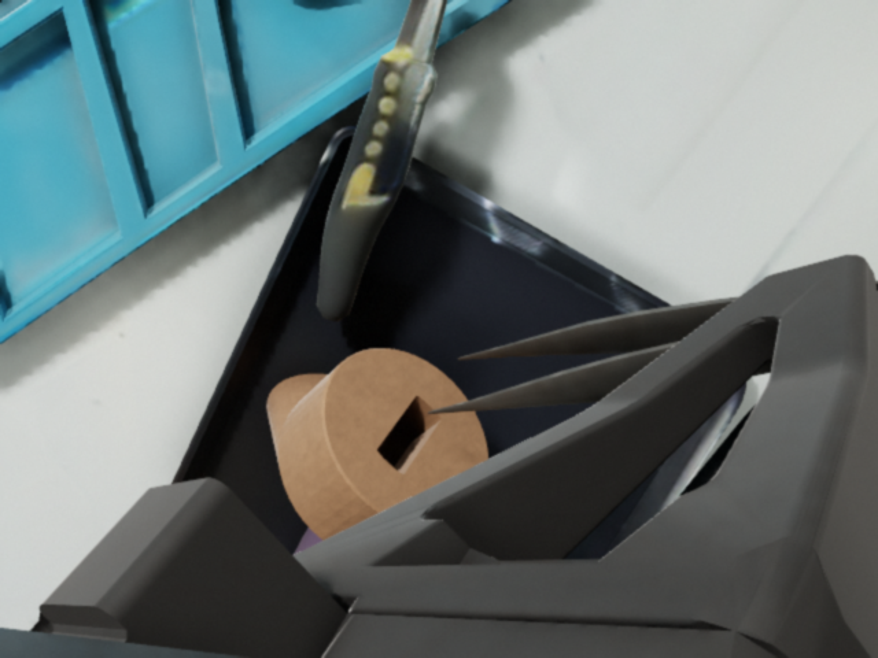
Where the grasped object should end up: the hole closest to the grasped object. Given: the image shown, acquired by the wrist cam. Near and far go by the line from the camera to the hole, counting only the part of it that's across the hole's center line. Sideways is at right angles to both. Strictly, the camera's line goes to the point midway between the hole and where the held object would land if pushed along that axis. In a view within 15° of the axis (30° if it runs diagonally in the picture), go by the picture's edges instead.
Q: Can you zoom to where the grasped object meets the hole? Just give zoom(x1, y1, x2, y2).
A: zoom(280, 100, 670, 490)
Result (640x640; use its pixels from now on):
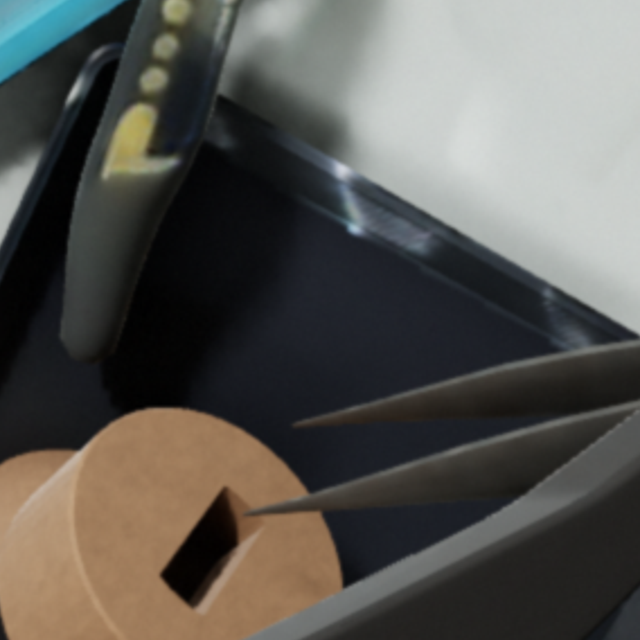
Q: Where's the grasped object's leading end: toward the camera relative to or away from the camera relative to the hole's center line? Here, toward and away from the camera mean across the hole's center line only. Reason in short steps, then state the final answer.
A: Leading end at x=269, y=469, hole at x=214, y=548
Gap along the axis ≈ 11.6 mm
Pushed straight in, it lands at x=216, y=511
Its miss has a component of 25.2 px away from the camera
Scale that way ≈ 5.85 px/mm
Offset = 25.2 / 5.85 = 4.3 mm
Final answer: away
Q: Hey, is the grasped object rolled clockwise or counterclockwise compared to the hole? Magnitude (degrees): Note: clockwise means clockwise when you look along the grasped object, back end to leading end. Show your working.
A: Across its leading end, its midline runs from x=243, y=515 to x=294, y=424
Matched to the hole, that would run from x=235, y=507 to x=301, y=432
So it's rolled about 12° counterclockwise
Final answer: 12° counterclockwise
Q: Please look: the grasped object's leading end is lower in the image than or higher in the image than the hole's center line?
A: higher
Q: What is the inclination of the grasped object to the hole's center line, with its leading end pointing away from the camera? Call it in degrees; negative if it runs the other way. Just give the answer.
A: 15
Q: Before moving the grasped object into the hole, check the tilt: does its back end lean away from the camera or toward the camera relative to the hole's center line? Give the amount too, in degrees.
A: 15° toward
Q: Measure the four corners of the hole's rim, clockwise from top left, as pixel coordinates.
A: x=225, y=483, x=266, y=522, x=202, y=618, x=157, y=576
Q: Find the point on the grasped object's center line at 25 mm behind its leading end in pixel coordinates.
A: x=400, y=447
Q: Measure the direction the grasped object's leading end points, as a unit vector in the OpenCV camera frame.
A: [-0.57, 0.14, 0.81]
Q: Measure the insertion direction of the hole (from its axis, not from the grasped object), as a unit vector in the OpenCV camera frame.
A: [-0.56, 0.49, 0.67]
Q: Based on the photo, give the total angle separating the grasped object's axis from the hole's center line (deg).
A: 22
